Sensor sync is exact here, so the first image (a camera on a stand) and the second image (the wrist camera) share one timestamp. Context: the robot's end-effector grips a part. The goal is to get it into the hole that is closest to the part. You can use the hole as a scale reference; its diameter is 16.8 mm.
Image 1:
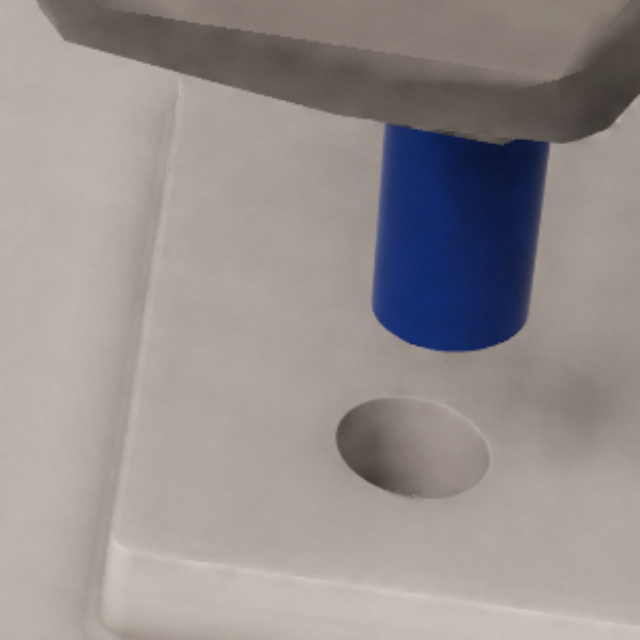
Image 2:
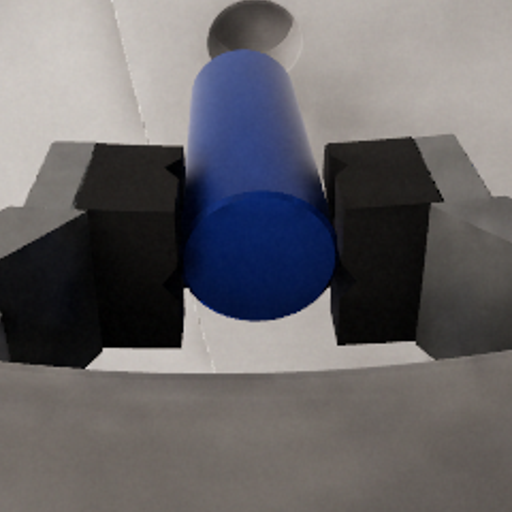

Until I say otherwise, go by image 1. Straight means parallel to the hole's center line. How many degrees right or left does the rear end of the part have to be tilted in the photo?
7° right.

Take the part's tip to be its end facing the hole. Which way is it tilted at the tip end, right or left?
right

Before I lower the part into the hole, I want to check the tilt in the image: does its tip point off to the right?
Yes

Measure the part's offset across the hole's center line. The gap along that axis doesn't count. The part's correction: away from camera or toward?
Away from the camera.

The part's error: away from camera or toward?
Toward the camera.

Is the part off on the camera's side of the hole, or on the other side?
the camera's side
